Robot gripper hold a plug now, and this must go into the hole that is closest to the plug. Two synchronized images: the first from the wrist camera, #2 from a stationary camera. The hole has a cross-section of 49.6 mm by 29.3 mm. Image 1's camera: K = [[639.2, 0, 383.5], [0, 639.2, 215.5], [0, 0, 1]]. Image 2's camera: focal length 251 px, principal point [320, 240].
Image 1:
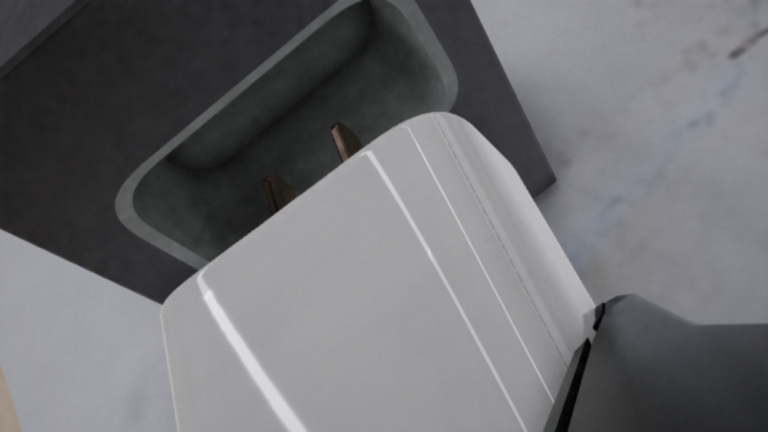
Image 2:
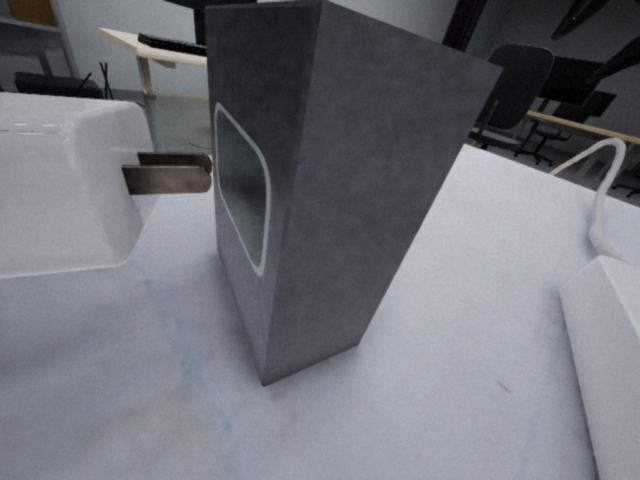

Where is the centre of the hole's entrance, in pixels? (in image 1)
[299, 148]

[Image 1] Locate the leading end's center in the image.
[308, 153]

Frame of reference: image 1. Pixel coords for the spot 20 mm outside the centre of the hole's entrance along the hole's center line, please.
[350, 233]

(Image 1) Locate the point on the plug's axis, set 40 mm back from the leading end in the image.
[400, 410]

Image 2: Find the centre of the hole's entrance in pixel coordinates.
[235, 181]

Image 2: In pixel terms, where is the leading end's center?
[212, 171]

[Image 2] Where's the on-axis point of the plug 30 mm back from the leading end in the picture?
[62, 172]

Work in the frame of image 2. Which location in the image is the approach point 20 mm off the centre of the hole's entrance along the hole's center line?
[150, 184]

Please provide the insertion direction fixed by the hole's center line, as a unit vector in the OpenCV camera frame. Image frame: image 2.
[0.86, -0.15, 0.49]

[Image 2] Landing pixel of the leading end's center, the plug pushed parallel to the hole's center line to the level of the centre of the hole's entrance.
[236, 171]

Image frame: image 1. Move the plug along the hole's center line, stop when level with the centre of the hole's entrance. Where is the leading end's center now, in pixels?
[293, 129]

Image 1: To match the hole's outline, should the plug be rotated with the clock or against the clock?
with

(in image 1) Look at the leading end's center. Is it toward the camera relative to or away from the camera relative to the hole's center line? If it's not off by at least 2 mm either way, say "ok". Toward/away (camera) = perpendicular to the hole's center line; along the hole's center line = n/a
Toward

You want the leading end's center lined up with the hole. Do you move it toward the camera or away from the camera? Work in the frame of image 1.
Away

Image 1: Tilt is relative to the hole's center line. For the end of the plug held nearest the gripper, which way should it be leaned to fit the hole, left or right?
right

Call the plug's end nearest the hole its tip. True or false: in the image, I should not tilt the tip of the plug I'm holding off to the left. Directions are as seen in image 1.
False

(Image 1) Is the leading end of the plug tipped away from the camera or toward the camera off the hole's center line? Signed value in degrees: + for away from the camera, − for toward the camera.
-6

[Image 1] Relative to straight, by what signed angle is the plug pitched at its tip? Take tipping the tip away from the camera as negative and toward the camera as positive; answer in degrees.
+6°

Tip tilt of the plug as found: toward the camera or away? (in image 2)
As found, the tip is tilted 11° toward the camera.

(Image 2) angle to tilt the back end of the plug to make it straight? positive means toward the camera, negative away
+11°
